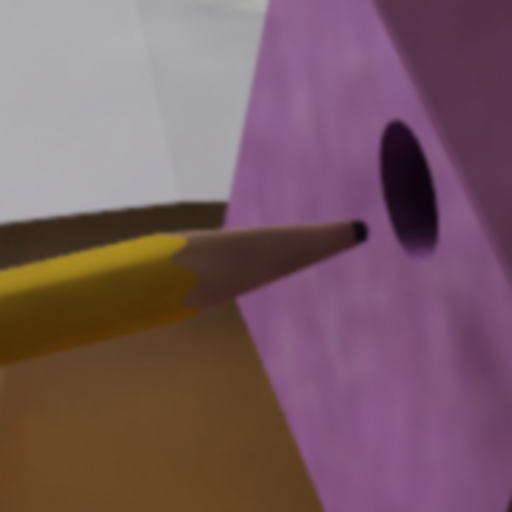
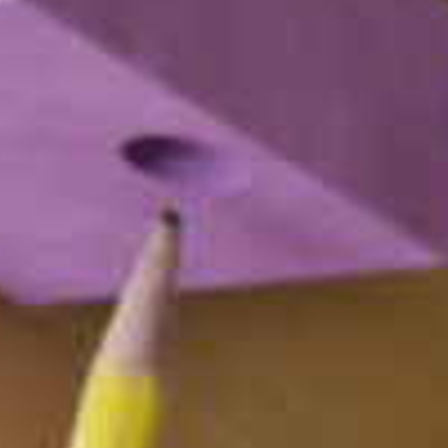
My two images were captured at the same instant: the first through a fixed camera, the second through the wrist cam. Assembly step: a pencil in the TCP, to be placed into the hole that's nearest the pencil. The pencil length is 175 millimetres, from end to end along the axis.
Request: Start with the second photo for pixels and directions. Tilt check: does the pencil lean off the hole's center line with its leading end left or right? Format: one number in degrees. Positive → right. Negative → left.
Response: 1
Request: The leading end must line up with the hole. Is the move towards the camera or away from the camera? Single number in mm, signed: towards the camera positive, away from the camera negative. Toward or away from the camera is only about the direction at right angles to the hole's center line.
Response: 2.4
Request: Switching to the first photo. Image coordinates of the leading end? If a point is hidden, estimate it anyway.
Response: [368, 229]
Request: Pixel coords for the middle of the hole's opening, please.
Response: [408, 192]
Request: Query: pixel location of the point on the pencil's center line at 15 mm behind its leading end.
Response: [196, 272]
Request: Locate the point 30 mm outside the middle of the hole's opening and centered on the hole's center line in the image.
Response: [59, 273]
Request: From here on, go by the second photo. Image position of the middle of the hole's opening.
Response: [186, 163]
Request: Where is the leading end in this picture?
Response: [172, 210]
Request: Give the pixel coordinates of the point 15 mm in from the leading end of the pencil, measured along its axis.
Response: [130, 367]
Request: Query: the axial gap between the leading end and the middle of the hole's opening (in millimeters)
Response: 3.8 mm
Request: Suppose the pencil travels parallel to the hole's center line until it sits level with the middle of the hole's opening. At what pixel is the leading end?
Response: [181, 172]
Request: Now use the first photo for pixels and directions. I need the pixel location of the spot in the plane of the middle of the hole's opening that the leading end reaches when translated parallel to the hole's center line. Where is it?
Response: [410, 219]
